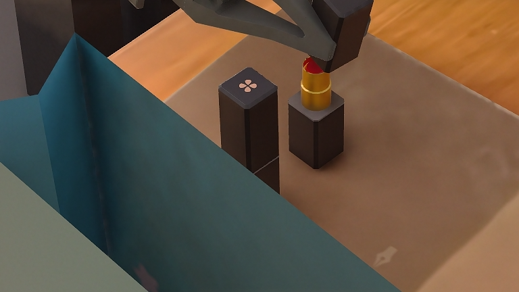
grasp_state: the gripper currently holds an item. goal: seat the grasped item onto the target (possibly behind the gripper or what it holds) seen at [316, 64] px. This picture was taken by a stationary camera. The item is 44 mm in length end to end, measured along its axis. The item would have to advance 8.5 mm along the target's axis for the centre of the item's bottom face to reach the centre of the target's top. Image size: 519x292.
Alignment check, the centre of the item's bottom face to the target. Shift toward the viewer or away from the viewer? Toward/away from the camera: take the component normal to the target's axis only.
toward
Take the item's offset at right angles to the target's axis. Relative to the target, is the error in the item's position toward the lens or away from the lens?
Away from the lens
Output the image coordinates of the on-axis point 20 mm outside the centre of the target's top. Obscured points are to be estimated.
(315, 33)
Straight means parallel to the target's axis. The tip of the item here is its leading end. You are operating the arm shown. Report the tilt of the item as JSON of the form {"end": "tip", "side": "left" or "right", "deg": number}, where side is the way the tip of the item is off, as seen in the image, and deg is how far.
{"end": "tip", "side": "left", "deg": 9}
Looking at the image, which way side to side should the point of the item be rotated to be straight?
Right
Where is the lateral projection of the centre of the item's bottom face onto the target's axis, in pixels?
(316, 51)
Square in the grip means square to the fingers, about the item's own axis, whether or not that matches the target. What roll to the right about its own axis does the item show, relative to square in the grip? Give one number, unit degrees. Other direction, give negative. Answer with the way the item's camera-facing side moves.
-5
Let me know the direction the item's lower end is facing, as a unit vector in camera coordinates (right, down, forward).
[-0.13, 0.55, 0.82]
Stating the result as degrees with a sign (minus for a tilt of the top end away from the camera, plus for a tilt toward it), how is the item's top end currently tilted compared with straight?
+10°
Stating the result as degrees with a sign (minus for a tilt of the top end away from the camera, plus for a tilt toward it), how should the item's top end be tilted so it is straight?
-10°
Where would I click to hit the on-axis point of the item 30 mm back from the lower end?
(340, 11)
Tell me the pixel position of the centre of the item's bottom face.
(329, 49)
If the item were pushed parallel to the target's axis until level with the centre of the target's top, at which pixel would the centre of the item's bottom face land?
(329, 63)
